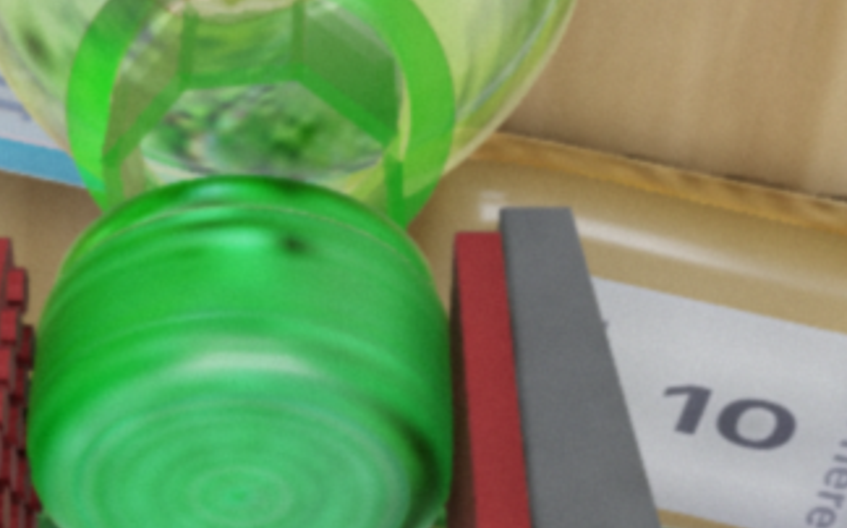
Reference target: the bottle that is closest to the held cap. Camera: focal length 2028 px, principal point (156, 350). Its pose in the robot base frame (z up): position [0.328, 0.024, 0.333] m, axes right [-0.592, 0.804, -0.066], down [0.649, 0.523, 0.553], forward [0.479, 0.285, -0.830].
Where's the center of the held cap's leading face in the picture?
(244, 305)
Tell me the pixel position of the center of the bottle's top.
(254, 202)
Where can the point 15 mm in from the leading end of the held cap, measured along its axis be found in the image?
(240, 471)
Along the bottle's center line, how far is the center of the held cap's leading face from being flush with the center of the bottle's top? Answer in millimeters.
11.4 mm
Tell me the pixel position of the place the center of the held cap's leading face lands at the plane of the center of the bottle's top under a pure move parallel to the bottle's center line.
(249, 227)
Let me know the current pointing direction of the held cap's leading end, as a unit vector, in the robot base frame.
[-0.22, -0.18, -0.96]
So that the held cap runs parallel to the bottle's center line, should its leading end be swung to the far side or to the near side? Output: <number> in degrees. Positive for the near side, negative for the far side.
-17
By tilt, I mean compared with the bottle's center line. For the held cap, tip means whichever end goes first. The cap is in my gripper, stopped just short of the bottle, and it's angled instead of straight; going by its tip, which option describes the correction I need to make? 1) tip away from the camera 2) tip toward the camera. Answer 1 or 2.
1
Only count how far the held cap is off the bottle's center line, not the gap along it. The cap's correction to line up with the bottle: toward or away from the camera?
Toward
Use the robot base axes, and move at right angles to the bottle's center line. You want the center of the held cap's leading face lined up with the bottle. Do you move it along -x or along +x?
-x
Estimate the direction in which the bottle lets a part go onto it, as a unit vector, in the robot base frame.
[0.00, 0.00, -1.00]
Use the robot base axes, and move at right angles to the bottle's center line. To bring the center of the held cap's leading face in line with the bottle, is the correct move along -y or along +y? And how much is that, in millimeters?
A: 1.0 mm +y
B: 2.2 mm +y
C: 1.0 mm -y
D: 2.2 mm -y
C
